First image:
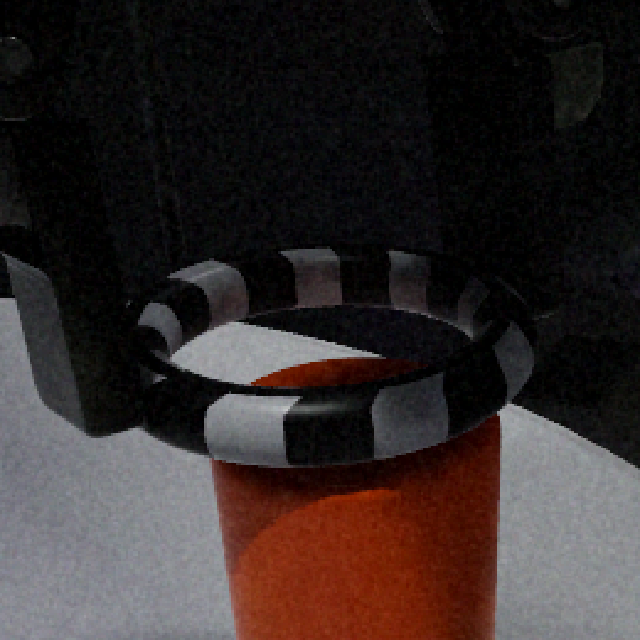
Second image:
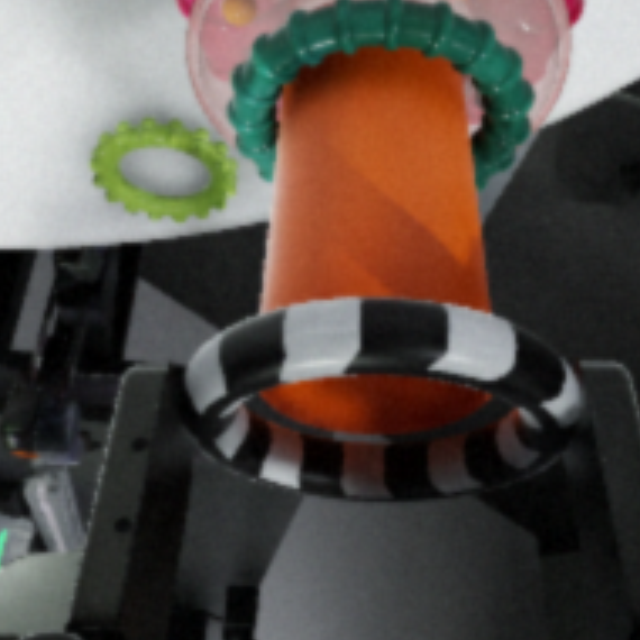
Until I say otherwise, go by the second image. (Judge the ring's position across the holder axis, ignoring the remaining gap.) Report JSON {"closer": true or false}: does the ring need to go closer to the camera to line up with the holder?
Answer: {"closer": false}
